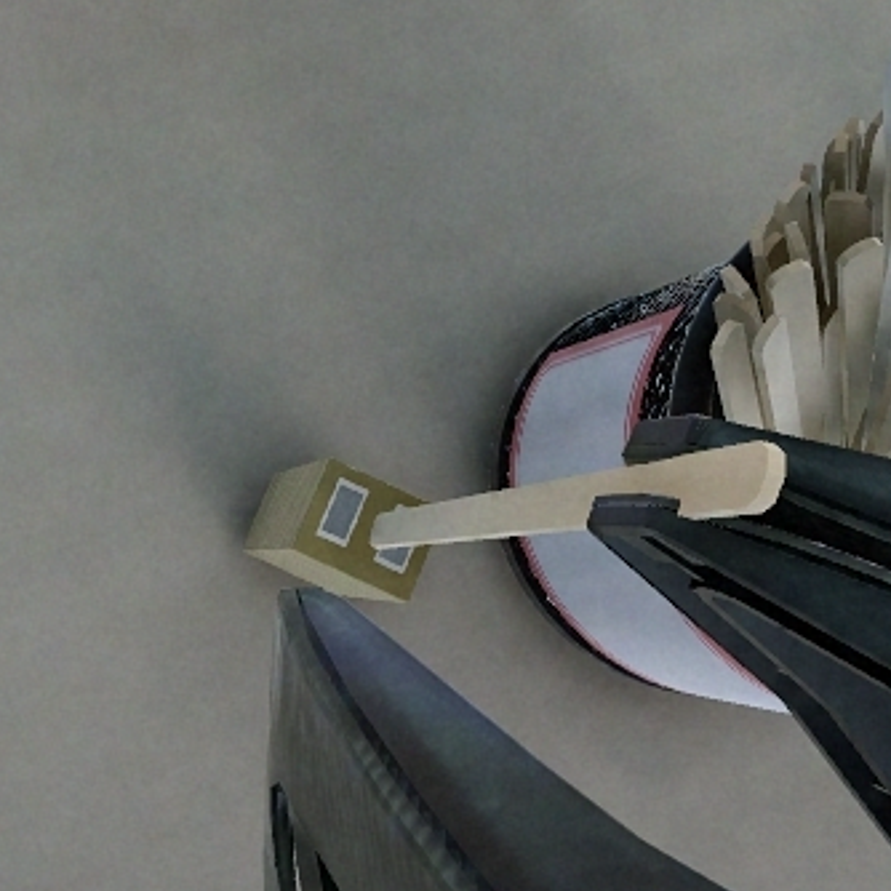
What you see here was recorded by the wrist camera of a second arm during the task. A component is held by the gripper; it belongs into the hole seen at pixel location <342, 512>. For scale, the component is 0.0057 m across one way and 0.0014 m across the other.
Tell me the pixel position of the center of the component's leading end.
[375, 531]

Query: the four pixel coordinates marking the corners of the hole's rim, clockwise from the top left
[340, 483], [364, 494], [344, 540], [321, 529]

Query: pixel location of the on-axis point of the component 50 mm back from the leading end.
[457, 520]

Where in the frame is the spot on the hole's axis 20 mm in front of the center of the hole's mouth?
[370, 508]

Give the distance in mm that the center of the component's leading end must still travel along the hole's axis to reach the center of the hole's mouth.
Unclear when looking along the axis: about 0 to 18 mm. A look from the side would help.

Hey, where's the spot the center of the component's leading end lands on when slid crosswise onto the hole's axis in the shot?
[345, 511]

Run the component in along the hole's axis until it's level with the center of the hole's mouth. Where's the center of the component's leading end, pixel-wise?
[372, 532]

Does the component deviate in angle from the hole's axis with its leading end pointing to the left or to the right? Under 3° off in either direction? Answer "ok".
ok

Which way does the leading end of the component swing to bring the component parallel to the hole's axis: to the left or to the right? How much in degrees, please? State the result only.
Left, 1.1°

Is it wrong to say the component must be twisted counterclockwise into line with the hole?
Yes

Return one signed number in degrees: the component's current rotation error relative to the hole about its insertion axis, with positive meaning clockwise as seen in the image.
-8.1

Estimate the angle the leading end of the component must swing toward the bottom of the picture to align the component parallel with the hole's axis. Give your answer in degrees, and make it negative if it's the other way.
-1.0

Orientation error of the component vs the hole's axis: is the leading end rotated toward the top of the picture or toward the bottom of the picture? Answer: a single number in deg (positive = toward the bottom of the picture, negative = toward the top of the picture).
1.0

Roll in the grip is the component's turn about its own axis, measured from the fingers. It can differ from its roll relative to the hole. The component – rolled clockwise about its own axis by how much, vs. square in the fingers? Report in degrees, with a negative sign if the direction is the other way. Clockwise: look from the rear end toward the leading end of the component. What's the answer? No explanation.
-8.1

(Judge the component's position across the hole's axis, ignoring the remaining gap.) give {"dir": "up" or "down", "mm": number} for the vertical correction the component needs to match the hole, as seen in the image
{"dir": "up", "mm": 3.4}

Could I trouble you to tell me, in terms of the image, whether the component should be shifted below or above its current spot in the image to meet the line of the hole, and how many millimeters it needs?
Above, 3.4 mm
